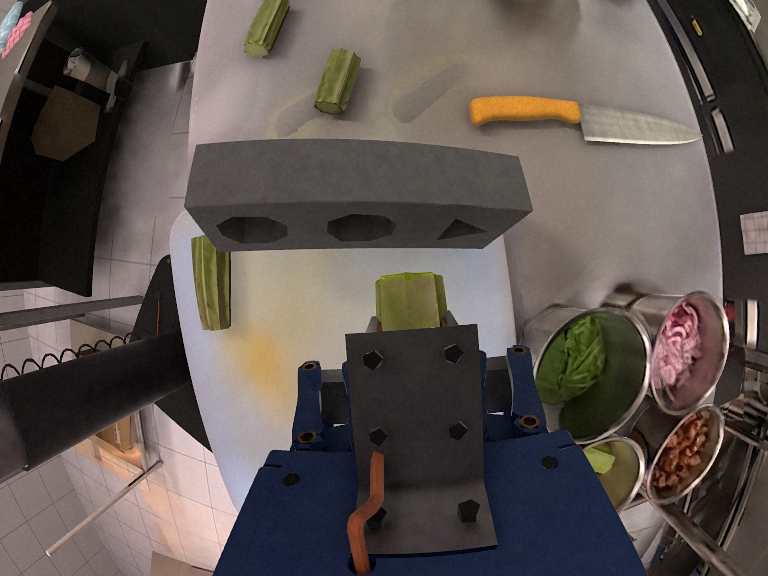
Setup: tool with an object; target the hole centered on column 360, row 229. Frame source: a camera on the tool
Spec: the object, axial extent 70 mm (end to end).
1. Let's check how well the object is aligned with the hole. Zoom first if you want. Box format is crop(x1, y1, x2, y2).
crop(280, 120, 550, 390)
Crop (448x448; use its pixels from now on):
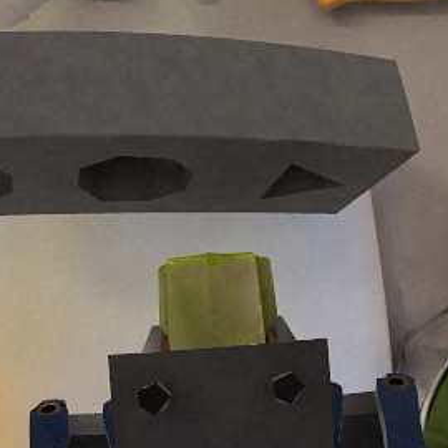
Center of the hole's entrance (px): [133, 181]
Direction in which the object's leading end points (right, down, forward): [-0.07, -0.99, 0.13]
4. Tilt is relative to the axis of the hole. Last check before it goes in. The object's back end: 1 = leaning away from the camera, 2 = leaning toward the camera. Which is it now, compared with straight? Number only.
1
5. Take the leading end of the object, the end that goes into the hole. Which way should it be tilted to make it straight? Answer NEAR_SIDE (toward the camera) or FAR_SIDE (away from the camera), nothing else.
FAR_SIDE
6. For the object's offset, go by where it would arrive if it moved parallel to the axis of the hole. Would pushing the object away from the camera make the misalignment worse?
No
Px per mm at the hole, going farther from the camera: 1.1
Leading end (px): [211, 261]
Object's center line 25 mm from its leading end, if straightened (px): [217, 334]
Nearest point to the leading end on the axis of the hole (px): [138, 273]
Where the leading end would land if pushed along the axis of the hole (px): [201, 165]
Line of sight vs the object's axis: 81°
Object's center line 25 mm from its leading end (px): [217, 335]
